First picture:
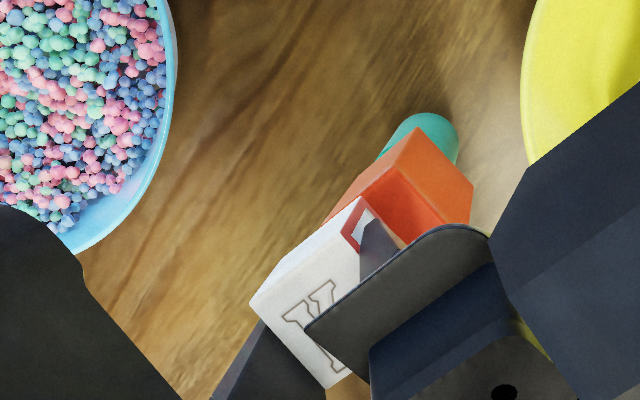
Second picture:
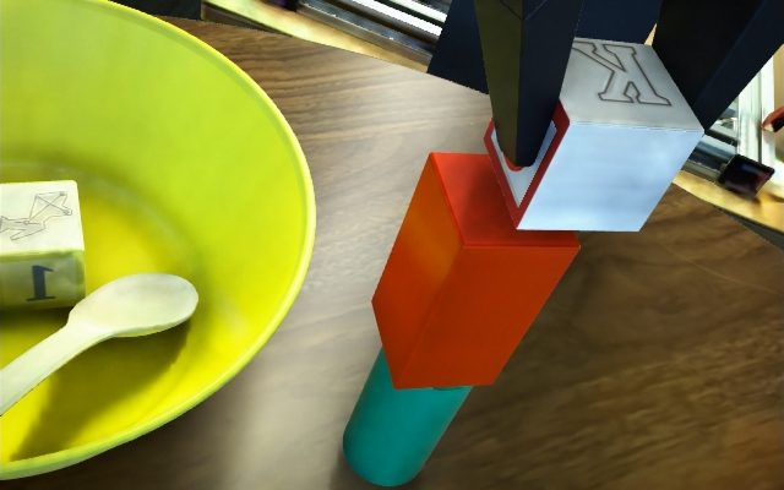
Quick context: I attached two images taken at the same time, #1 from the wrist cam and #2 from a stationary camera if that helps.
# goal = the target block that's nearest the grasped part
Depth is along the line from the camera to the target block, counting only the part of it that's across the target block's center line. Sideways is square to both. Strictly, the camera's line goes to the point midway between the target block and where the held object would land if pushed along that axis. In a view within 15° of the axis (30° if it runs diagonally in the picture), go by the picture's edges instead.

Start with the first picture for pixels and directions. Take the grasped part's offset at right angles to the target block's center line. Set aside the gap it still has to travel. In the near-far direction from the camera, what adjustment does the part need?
Move it nearer the camera.
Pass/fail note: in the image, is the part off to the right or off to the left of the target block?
Off to the left
